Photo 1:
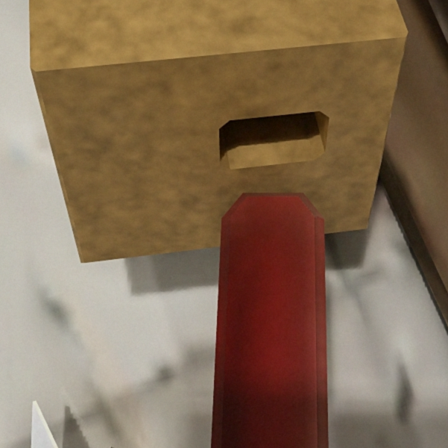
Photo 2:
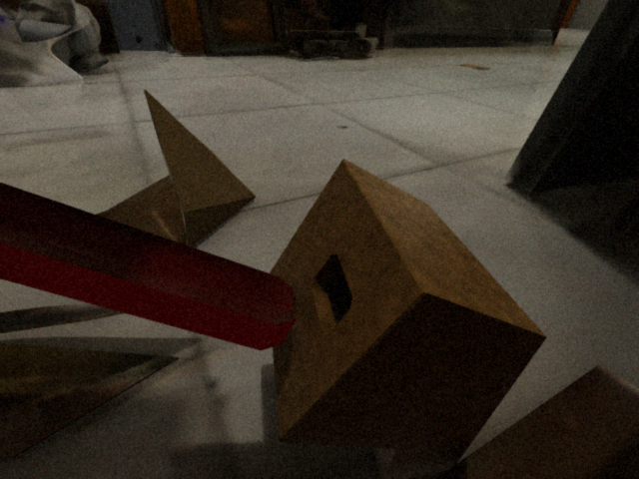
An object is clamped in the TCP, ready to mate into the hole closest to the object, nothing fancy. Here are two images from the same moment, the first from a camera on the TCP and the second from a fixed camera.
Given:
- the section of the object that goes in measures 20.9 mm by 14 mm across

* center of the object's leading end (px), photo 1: (273, 205)
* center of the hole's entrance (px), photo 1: (273, 141)
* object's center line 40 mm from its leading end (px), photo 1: (269, 389)
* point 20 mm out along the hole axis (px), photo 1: (291, 221)
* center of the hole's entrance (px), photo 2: (329, 292)
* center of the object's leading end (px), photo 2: (289, 317)
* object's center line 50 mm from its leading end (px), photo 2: (111, 261)
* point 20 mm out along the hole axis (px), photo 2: (266, 272)
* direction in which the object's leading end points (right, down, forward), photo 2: [0.91, 0.35, 0.24]
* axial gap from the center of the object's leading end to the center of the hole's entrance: 6 mm
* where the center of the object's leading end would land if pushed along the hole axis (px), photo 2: (305, 321)
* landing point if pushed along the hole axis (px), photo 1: (269, 184)
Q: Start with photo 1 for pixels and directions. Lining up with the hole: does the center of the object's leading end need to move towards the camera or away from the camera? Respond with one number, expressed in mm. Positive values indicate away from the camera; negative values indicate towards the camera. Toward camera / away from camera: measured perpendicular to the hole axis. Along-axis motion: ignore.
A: -14
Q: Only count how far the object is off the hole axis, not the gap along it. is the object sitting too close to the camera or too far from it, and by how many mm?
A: too far from the camera, 14 mm
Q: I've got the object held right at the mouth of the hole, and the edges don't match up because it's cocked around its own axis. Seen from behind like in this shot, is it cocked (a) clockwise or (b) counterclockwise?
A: b
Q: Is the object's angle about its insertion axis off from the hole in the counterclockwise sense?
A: Yes.
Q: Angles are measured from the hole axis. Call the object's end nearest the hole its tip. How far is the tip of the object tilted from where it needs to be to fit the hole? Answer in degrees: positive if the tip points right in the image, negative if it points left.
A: +11.5°
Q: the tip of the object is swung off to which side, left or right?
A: right
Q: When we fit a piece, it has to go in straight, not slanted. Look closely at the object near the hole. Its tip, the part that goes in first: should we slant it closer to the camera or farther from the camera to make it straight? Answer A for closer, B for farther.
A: B
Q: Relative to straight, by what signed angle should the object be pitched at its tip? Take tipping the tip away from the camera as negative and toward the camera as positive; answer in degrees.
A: -4.3°
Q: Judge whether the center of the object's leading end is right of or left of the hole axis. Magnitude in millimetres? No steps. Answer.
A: left, 3 mm
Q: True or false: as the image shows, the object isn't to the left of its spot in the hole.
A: False
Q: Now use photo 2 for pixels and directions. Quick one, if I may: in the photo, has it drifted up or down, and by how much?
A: Down, 10 mm
